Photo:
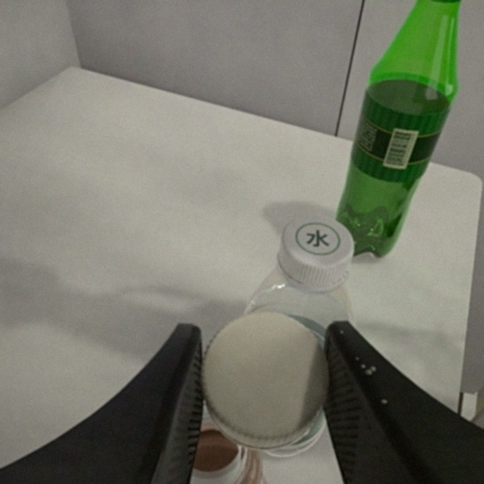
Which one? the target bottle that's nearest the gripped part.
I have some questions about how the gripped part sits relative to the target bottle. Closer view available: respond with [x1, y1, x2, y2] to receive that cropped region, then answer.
[90, 194, 380, 484]
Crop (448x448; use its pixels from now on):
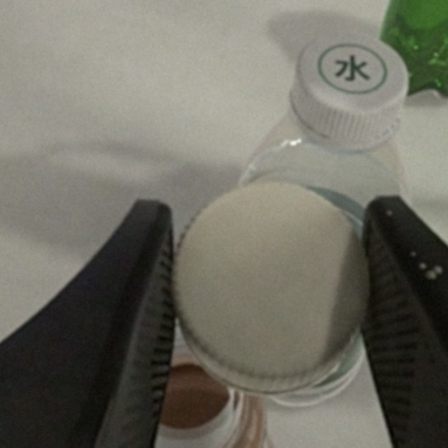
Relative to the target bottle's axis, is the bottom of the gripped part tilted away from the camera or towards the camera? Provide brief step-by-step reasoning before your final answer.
If it were straight, the gripped part would be seen about 27° from end-on
It's seen about 15° from end-on
Its back end leans 27 - 15 = 12° towards the camera, so its bottom points away from the camera
So: Away
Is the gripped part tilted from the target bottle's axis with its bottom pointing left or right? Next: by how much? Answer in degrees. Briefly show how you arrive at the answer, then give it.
Bottom at (267, 297)
10 mm back along its center line: (269, 281)
If it were straight, that would be at (271, 269)
The difference has a component of 2.3 px left
At about 6.15 px/mm, that's 2.3 / 6.15 = 0.4 mm
Its back end leans asin(0.4 / 10) = 2° that way, so its bottom points right
So: Right, 2°
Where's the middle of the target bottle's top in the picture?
(184, 375)
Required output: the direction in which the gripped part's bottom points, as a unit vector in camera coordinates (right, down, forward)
[0.01, 0.54, 0.84]
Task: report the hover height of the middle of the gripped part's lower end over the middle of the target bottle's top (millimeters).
36.0 mm
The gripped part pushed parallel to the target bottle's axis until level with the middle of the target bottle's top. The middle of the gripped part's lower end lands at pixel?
(255, 377)
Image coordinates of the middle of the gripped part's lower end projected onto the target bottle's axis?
(181, 295)
